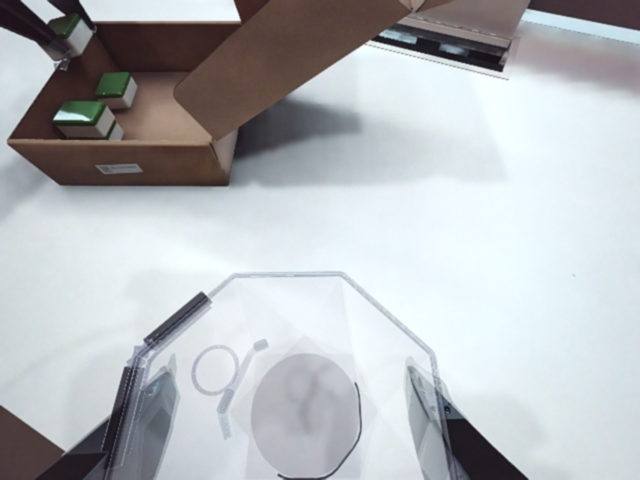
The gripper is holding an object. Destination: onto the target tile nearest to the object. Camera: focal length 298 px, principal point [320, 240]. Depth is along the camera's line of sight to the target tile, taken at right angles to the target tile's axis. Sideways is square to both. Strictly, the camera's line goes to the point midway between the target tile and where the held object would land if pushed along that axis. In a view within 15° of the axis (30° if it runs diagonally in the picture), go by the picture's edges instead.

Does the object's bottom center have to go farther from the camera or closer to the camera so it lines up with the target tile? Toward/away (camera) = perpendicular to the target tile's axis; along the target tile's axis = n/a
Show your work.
Bottom at [75, 48], target tile at [111, 82]
Gap along the axis ≈ 47.9 mm
Pushed straight on, it lands at [104, 89]
Its miss has a component of 3.9 px closer to the camera
Scale that way ≈ 0.5 px/mm
Offset = 3.9 / 0.5 = 7.8 mm
=> Farther
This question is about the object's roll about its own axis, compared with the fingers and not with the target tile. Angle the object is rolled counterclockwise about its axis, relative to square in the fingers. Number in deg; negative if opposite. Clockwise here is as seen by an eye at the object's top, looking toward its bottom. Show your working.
Across its bottom, its midline runs from [61, 52] to [88, 44]
Square in the fingers, that would run from [62, 50] to [87, 46]
So it's rolled about 13° counterclockwise
=> 13
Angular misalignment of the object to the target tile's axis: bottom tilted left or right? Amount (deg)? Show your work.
Bottom at [75, 48]
20 mm back along its center line: [57, 27]
If it were straight, that would be at [60, 27]
The difference has a component of 2.2 px left
At about 1.08 px/mm, that's 2.2 / 1.08 = 2.0 mm
Its top leans asin(2.0 / 20) = 6° that way, so its bottom points right
=> 6° right
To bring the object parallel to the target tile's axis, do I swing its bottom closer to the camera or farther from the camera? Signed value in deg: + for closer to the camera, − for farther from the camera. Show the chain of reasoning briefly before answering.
If it were straight, the object would be seen about 67° from end-on
It's seen about 74° from end-on
Its top leans 74 - 67 = 7° farther from the camera, so its bottom points closer to the camera
=> -7
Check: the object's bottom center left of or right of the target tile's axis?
Left
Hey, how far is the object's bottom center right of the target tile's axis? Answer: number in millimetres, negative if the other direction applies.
-11.2
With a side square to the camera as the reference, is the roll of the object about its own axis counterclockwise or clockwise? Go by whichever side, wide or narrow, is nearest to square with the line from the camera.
Clockwise
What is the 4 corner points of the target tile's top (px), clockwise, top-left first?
[103, 72], [129, 71], [120, 93], [92, 94]
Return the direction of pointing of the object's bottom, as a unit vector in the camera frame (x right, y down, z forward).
[0.17, 0.49, 0.85]
